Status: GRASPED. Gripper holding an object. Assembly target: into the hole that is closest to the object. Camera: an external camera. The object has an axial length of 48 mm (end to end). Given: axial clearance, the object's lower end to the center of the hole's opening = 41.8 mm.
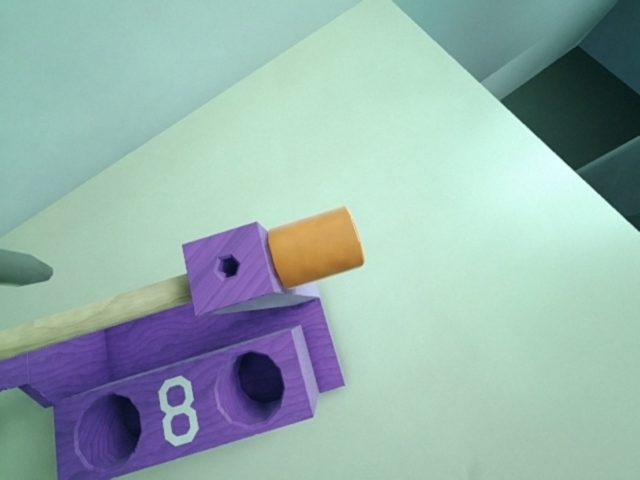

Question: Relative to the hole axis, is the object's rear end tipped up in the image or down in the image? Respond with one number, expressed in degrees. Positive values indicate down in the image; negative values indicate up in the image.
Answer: -4

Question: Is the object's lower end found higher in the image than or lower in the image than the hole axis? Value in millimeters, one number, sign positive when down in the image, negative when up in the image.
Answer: 7

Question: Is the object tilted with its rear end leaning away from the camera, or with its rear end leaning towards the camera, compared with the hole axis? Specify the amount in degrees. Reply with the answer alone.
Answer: 3° away

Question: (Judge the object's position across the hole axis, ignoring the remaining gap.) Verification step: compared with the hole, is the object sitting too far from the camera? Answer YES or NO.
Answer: YES

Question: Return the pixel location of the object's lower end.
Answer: (48, 274)

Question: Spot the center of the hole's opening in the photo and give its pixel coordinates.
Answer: (226, 267)

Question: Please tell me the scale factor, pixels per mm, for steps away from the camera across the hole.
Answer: 3.3

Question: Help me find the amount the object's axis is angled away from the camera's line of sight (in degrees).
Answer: 52

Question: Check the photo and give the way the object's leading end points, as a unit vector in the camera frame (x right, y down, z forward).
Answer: [0.11, 0.28, 0.95]

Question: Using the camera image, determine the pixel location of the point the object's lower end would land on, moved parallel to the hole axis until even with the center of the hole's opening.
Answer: (199, 287)

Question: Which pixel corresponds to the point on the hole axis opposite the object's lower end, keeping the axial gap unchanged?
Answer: (106, 233)
